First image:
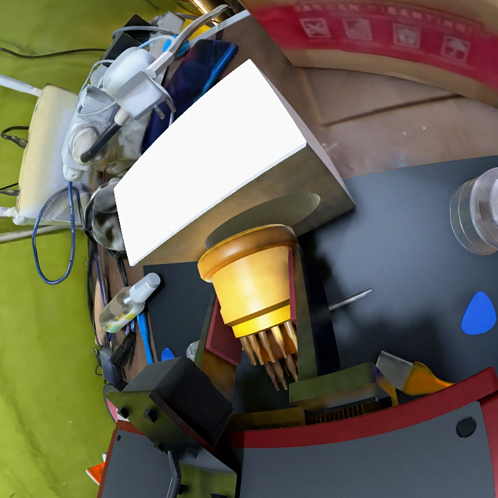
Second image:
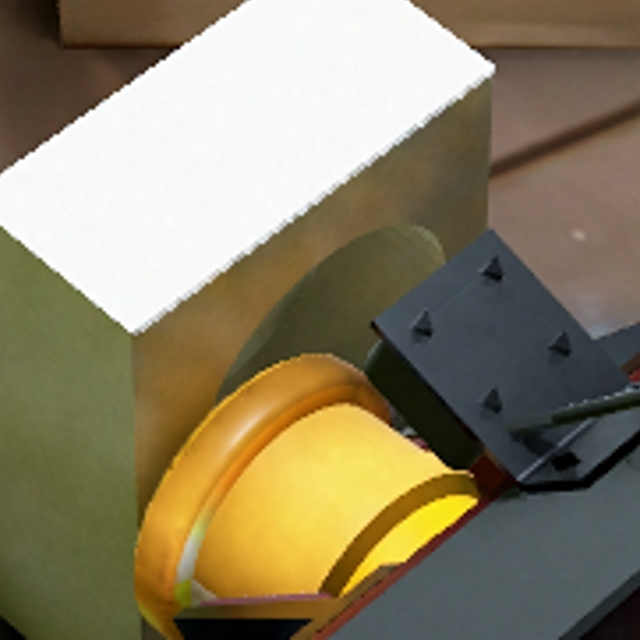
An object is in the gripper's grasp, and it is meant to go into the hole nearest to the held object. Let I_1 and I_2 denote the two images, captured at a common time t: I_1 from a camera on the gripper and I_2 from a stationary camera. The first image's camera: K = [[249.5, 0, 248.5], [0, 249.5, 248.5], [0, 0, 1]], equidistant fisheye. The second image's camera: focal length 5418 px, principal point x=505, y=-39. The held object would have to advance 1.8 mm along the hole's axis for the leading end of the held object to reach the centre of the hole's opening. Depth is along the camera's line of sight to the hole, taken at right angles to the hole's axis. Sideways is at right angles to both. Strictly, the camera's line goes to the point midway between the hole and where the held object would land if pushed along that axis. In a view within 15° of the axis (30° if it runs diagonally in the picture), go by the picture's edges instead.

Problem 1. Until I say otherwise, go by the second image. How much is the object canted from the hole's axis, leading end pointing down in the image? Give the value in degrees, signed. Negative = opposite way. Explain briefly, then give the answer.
Leading end at x=243, y=489
20 mm back along its center line: x=326, y=549
If it were straight, that would be at x=323, y=556
The difference has a component of 6.5 px up in the image
At about 5.88 px/mm, that's 6.5 / 5.88 = 1.1 mm
Its rear end leans asin(1.1 / 20) = 3° that way, so its leading end points down in the image
=> 3

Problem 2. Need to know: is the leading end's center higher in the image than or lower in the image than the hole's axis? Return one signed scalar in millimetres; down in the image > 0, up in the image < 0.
25.4

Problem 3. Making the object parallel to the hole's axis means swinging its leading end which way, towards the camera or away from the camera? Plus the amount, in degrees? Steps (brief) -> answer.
If it were straight, the object would be seen about 64° from end-on
It's seen about 61° from end-on
Its rear end leans 64 - 61 = 3° towards the camera, so its leading end points away from the camera
=> towards, 3°
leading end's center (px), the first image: x=245, y=247
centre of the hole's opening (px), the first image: x=263, y=225
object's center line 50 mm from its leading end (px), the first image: x=278, y=332
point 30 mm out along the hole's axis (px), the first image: x=288, y=284
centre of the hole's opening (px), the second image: x=325, y=366
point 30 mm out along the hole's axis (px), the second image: x=448, y=465
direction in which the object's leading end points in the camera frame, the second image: [-0.73, -0.47, 0.49]
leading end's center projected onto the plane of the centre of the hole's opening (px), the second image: x=235, y=483
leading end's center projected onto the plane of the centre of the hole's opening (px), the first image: x=243, y=244
